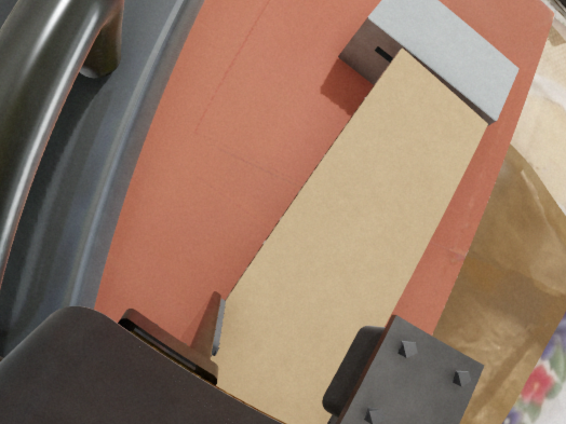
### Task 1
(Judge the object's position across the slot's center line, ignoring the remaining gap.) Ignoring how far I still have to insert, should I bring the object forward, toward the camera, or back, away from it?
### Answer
I should bring it back.

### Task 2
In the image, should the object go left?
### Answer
Yes

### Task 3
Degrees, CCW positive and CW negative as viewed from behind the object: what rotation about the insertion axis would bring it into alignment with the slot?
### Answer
3°

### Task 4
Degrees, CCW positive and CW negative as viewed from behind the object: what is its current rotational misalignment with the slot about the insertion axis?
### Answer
-3°
